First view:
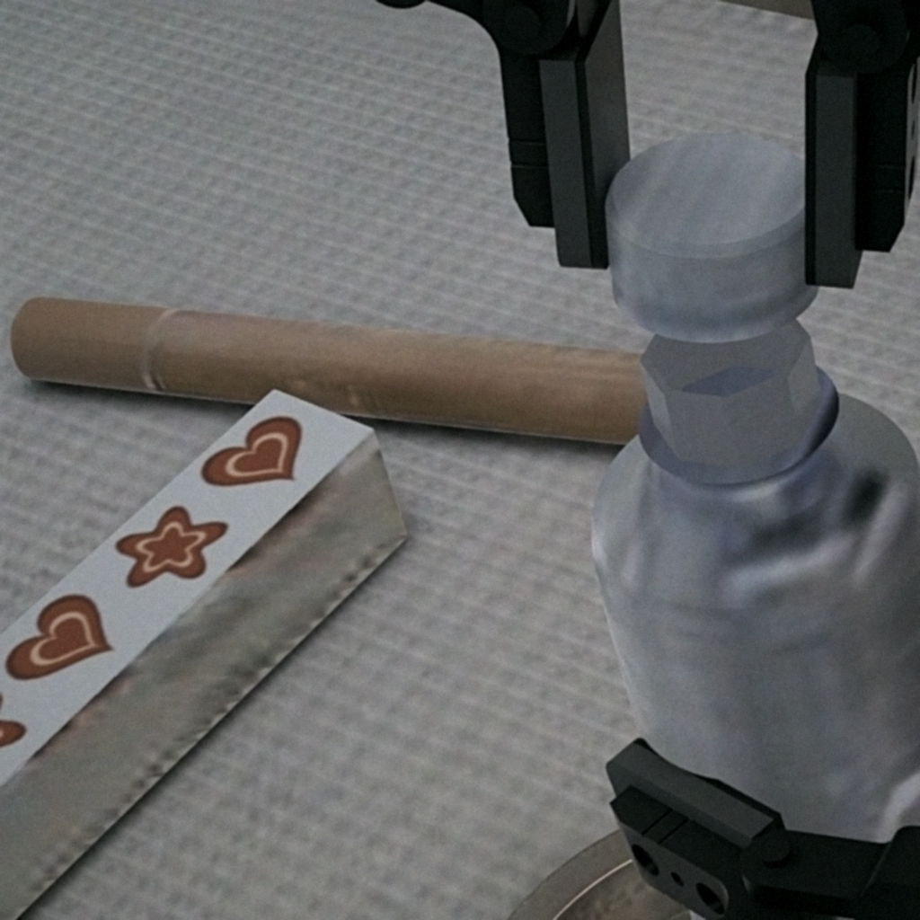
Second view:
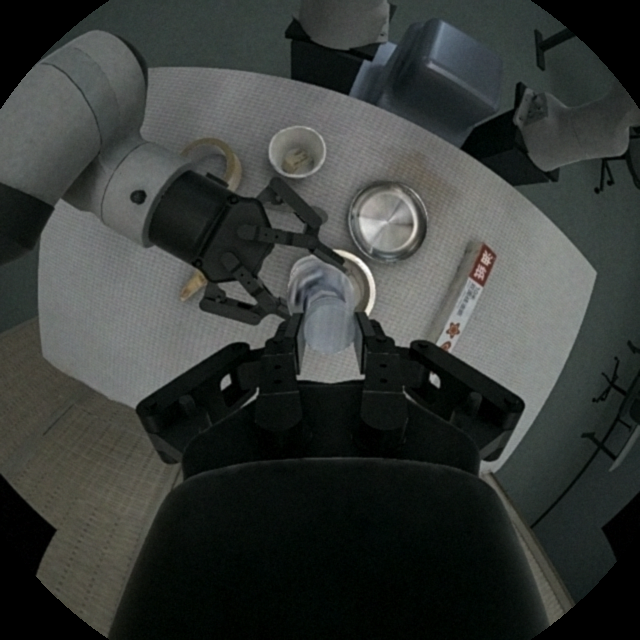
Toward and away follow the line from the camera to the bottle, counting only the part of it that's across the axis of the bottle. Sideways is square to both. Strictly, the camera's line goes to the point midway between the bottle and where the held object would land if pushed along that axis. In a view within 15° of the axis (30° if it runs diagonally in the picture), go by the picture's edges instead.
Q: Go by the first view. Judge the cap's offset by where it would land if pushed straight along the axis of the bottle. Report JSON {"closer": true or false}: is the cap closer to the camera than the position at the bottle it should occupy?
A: {"closer": false}
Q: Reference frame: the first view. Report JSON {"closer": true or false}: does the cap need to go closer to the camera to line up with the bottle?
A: {"closer": true}
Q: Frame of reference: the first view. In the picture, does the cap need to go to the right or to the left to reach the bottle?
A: It needs to go to the left.
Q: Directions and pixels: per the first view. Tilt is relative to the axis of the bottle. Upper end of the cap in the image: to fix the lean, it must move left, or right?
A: left
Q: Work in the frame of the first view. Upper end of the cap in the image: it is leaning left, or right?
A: right
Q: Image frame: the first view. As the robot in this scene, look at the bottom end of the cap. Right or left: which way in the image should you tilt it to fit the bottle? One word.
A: right
